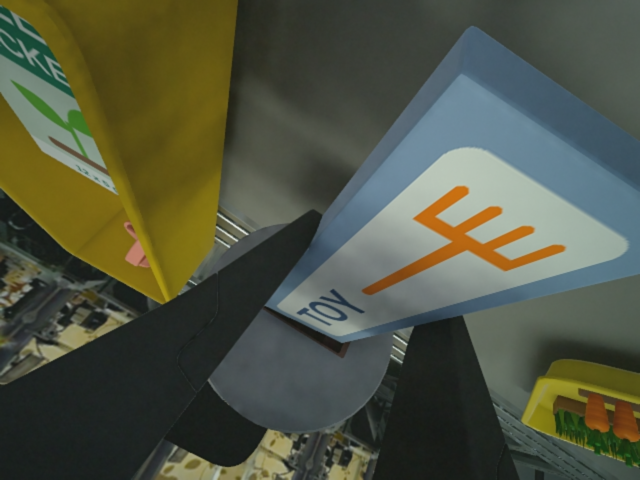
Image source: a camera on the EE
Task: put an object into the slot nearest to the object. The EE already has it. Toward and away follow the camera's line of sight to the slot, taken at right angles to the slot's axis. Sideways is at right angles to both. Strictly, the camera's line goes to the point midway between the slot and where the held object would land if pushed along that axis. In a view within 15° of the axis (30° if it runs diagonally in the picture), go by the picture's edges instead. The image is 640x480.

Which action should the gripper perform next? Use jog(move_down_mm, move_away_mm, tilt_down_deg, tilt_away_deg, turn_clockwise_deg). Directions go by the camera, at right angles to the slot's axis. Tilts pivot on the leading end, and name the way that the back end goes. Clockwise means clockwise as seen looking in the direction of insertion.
jog(0.5, 0.2, 0, 0, 6)
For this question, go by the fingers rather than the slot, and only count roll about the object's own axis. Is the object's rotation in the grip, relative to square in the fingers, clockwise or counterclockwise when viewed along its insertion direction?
Counterclockwise
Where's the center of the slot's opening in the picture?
(305, 314)
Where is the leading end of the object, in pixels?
(307, 312)
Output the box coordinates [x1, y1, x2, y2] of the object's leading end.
[260, 280, 350, 343]
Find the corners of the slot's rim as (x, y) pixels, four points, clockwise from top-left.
(273, 275), (351, 324), (339, 354), (256, 302)
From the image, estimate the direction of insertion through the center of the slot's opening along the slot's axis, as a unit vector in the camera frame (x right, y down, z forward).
[-0.34, 0.39, 0.85]
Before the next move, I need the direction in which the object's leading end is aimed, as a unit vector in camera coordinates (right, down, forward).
[-0.34, 0.38, 0.86]
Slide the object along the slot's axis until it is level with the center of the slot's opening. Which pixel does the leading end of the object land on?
(305, 313)
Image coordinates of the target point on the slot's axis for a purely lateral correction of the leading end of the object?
(308, 312)
